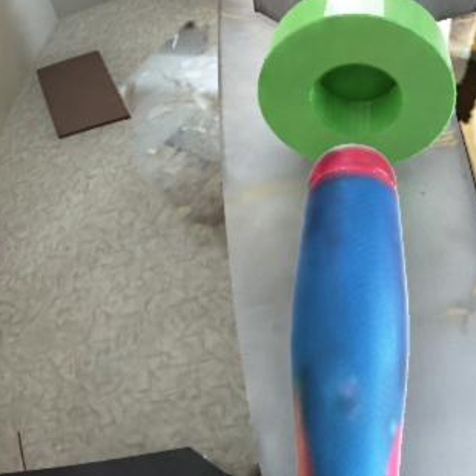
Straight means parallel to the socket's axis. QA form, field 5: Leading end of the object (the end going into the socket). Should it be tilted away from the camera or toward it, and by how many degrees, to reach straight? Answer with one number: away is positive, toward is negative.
4°
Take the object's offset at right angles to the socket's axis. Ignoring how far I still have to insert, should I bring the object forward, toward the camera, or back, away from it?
I should bring it forward.
